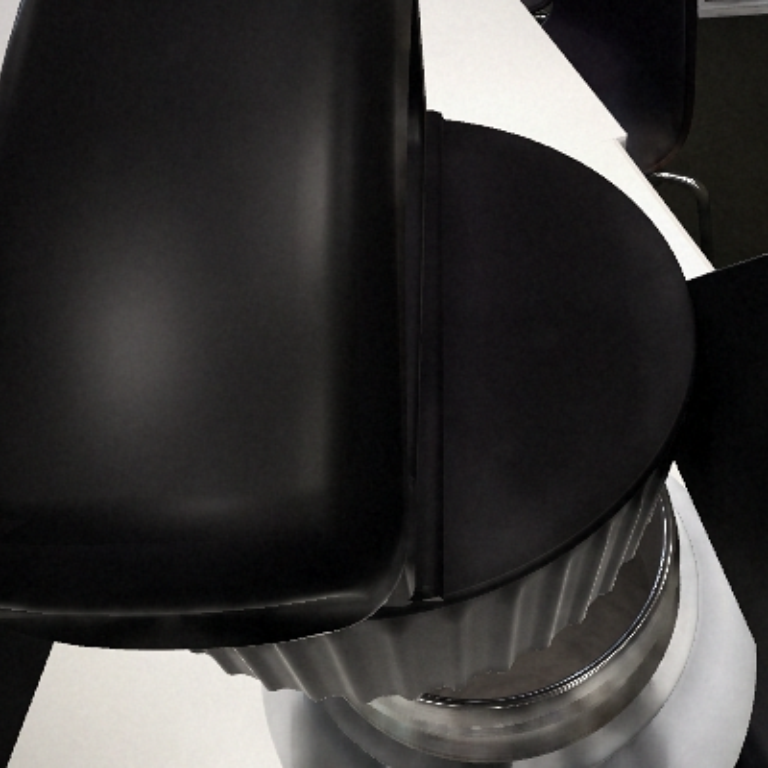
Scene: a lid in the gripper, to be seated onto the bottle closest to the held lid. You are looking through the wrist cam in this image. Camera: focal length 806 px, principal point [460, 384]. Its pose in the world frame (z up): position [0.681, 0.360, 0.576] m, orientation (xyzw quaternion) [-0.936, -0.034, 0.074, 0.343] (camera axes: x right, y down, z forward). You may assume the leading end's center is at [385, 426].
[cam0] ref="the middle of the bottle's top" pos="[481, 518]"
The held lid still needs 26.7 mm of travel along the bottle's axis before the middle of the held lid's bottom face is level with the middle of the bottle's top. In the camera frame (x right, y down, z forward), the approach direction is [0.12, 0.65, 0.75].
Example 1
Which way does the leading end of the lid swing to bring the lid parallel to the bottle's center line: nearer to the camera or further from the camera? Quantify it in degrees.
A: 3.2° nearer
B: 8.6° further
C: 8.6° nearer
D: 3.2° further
A
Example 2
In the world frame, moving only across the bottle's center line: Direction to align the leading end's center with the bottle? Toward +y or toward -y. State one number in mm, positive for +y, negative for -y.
3.2
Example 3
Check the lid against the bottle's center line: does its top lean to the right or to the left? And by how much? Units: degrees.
4.3° right
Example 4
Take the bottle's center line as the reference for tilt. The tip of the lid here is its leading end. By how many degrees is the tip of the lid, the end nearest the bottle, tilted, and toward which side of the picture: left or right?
4.3° to the left
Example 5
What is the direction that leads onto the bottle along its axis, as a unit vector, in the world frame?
[0.00, 0.00, -1.00]
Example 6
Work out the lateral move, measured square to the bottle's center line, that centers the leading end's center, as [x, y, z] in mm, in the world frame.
[9.2, 3.2, 0.0]
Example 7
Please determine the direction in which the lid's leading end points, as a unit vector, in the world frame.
[-0.09, 0.03, -1.00]
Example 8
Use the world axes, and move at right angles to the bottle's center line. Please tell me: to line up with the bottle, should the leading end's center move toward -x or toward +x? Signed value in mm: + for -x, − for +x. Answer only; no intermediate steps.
-9.2
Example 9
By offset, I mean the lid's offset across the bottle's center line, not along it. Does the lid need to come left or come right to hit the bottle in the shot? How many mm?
Right, 9.7 mm
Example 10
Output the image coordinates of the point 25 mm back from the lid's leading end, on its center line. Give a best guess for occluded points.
[359, 283]
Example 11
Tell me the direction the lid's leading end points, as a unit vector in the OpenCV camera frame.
[0.03, 0.62, 0.78]
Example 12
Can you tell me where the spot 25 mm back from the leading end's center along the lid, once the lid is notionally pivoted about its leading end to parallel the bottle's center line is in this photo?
[339, 277]
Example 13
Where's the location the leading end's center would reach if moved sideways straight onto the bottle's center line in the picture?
[460, 408]
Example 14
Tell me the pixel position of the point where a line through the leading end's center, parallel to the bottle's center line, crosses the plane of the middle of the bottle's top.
[418, 534]
